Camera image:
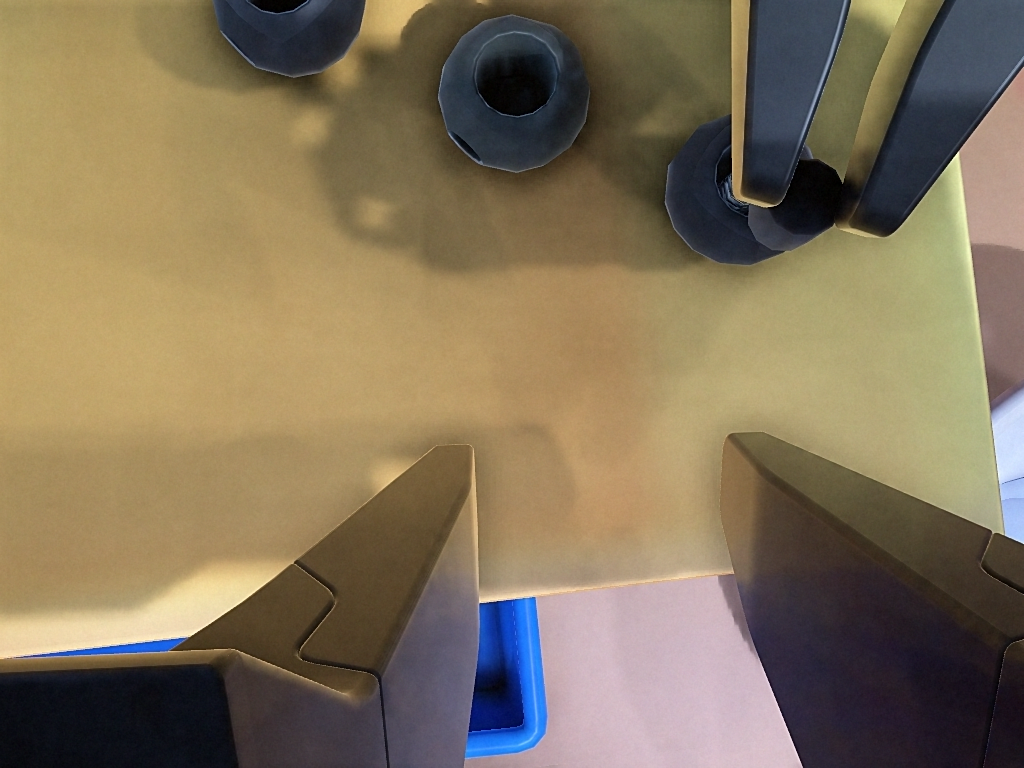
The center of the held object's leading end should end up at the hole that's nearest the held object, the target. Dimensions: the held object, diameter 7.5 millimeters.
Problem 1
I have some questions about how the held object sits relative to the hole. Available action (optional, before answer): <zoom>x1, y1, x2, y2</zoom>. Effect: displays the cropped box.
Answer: <zoom>600, 70, 930, 400</zoom>
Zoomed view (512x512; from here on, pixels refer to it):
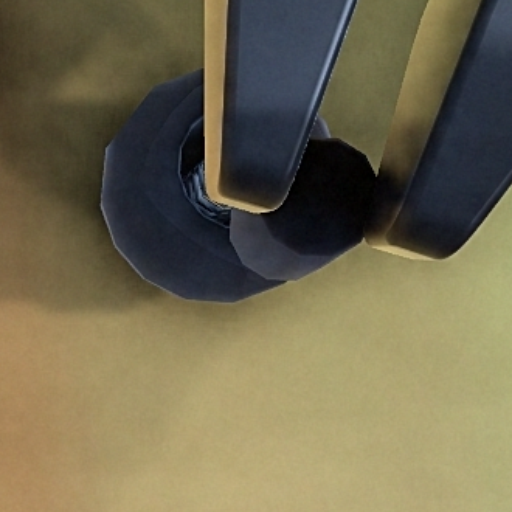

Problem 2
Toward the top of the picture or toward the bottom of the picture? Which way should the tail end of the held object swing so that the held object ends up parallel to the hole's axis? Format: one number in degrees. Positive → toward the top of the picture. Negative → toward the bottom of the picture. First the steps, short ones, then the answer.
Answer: Leading end at (283, 227)
10 mm back along its center line: (311, 203)
If it were straight, that would be at (328, 199)
The difference has a component of 3.8 px toward the bottom of the picture
At about 15.43 px/mm, that's 3.8 / 15.43 = 0.2 mm
Its tail end leans asin(0.2 / 10) = 1° that way, so its leading end points toward the top of the picture
So: 1

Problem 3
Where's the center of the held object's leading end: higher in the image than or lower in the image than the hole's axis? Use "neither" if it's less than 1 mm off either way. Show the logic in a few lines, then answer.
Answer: Leading end at (283, 227), hole at (243, 164)
Gap along the axis ≈ 2.7 mm
Pushed straight in, it lands at (272, 234)
Its miss has a component of 70.1 px toward the bottom of the picture
Scale that way ≈ 13.73 px/mm
Offset = 70.1 / 13.73 = 5.1 mm
So: lower

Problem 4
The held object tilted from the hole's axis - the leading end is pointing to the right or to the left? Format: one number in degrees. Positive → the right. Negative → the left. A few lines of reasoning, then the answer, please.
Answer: Leading end at (283, 227)
10 mm back along its center line: (311, 203)
If it were straight, that would be at (328, 199)
The difference has a component of 17.0 px to the left
At about 15.35 px/mm, that's 17.0 / 15.35 = 1.1 mm
Its tail end leans asin(1.1 / 10) = 6° that way, so its leading end points to the right
So: 6
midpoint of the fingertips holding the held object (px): (329, 231)
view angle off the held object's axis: 13°
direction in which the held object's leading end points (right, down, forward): [0.08, 0.00, 1.00]
